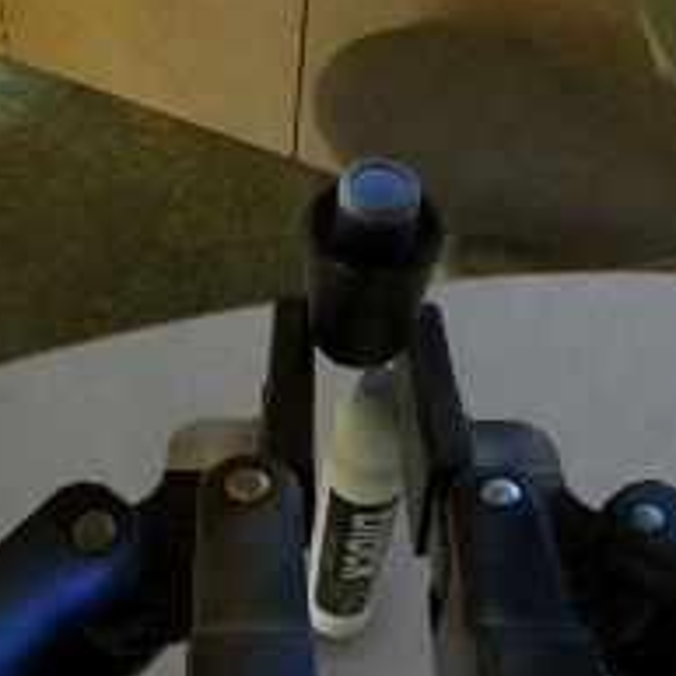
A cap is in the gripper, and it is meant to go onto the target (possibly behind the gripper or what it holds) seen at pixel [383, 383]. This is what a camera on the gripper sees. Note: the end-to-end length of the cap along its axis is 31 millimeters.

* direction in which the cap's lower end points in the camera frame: [-0.12, 0.66, 0.74]

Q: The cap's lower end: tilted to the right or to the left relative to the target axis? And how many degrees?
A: 0 degrees
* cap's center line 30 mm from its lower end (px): [380, 186]

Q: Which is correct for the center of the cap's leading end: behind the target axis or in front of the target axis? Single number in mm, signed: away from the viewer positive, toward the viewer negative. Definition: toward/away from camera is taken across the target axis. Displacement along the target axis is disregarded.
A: -3.6

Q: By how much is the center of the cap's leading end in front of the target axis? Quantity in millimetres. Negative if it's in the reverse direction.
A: 3.6
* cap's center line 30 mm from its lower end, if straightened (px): [384, 172]

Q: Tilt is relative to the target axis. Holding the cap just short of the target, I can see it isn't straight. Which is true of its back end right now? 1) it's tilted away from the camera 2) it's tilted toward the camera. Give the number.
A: 2

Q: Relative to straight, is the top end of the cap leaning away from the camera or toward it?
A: It leans 6 degrees toward the camera.

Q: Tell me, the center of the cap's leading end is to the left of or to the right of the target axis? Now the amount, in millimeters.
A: left, 5.4 mm
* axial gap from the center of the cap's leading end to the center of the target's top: 16.5 mm
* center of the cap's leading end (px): [359, 329]
